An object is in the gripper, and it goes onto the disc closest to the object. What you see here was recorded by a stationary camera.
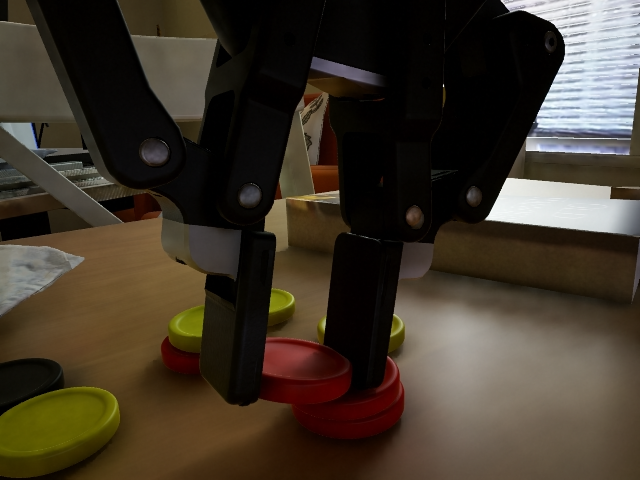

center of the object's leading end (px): [287, 377]
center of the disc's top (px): [341, 369]
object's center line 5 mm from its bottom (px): [289, 358]
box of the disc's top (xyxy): [283, 342, 399, 401]
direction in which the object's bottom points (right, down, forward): [-0.12, 0.99, 0.09]
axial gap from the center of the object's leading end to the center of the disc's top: 4.2 mm
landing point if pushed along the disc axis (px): [288, 392]
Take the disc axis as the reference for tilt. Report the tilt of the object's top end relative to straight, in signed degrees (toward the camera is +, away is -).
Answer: -9°
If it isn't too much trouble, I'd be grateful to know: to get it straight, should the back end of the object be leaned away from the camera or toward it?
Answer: Toward
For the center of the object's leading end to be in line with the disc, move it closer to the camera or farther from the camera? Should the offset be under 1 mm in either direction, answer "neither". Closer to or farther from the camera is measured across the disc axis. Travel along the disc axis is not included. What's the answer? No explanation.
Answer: farther
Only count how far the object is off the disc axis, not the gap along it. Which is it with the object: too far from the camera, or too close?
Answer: Too close to the camera, 10.5 mm.
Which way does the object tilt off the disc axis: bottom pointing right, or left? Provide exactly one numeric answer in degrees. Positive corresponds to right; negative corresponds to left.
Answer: -9
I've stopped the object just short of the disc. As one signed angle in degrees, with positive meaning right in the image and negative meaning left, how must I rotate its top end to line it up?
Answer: -9°
